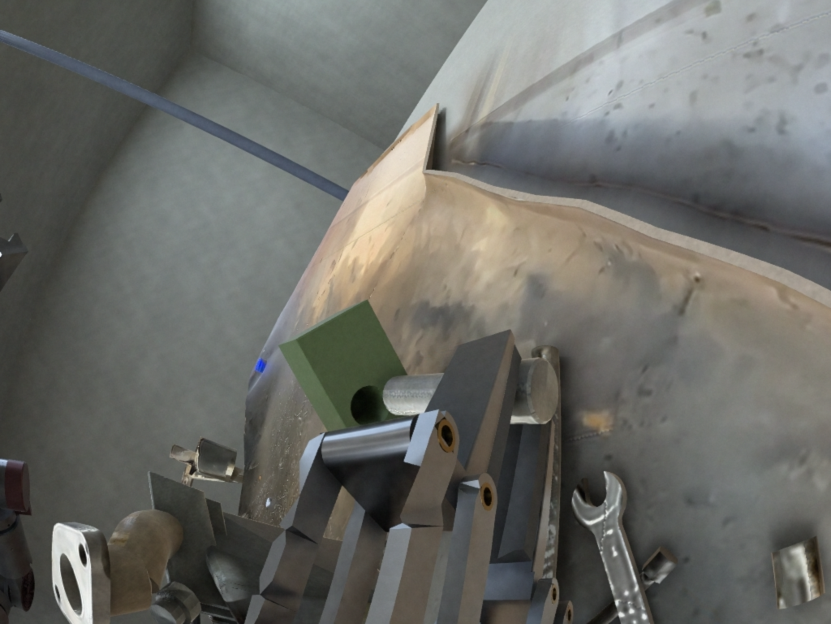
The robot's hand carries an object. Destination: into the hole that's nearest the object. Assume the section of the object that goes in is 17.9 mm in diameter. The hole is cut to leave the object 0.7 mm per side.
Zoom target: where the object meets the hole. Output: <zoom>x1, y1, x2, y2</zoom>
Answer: <zoom>320, 320, 450, 450</zoom>
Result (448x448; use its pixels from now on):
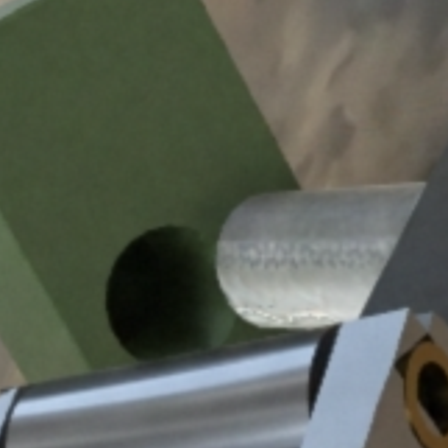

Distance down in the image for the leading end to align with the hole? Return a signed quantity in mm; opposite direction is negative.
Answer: +6.6

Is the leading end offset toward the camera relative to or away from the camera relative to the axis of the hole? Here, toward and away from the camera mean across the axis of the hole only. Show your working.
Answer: Leading end at [264, 260], hole at [173, 298]
Gap along the axis ≈ 3.7 mm
Pushed straight in, it lands at [252, 259]
Its miss has a component of 73.1 px away from the camera
Scale that way ≈ 6.79 px/mm
Offset = 73.1 / 6.79 = 10.8 mm
So: Away

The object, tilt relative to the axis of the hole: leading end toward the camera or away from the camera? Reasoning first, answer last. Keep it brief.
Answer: If it were straight, the object would be seen about 26° from end-on
It's seen about 42° from end-on
Its rear end leans 42 - 26 = 16° away from the camera, so its leading end points toward the camera
So: Toward

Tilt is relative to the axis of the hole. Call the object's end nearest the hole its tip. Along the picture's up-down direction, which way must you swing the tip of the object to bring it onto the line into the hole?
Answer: Upward

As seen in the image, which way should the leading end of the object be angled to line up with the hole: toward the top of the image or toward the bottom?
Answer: top
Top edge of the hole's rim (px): [183, 225]
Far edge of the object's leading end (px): [312, 268]
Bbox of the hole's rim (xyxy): [105, 225, 238, 369]
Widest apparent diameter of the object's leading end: 134 px
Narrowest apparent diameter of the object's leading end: 99 px
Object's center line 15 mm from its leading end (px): [344, 258]
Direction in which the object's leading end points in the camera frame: [-0.71, 0.15, 0.69]
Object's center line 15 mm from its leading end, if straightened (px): [317, 265]
